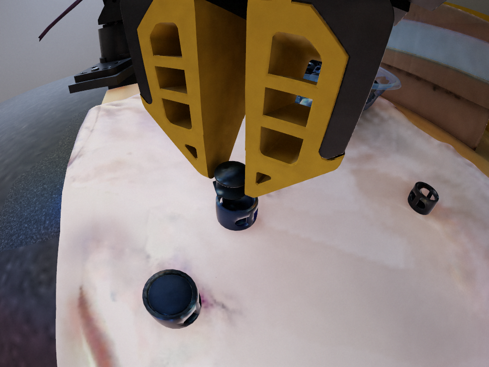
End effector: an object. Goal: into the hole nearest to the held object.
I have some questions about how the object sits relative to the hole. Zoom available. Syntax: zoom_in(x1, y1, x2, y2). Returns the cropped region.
zoom_in(180, 150, 280, 250)
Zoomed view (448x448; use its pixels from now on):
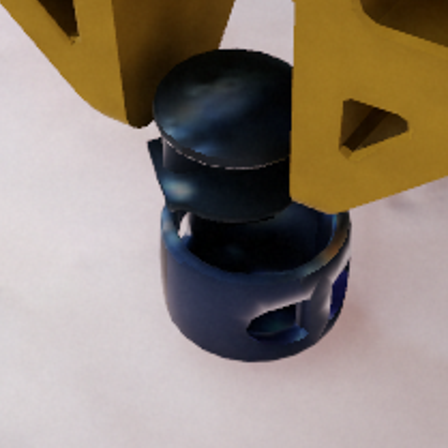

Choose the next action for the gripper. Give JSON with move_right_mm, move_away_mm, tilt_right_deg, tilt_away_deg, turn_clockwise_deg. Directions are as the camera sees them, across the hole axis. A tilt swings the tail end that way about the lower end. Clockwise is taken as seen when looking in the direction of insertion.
{"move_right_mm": 2.0, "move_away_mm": -2.6, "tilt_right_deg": -2, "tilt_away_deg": 4, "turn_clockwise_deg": 0}
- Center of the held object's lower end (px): (232, 165)
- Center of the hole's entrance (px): (255, 214)
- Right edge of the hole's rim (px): (335, 215)
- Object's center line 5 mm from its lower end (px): (234, 121)
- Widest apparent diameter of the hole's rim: 158 px
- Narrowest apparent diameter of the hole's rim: 109 px
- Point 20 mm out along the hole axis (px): (260, 12)
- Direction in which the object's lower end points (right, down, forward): [-0.07, 0.72, 0.69]
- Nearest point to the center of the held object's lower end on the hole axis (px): (256, 186)
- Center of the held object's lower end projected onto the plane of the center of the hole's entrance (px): (232, 193)
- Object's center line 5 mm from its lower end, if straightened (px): (233, 119)
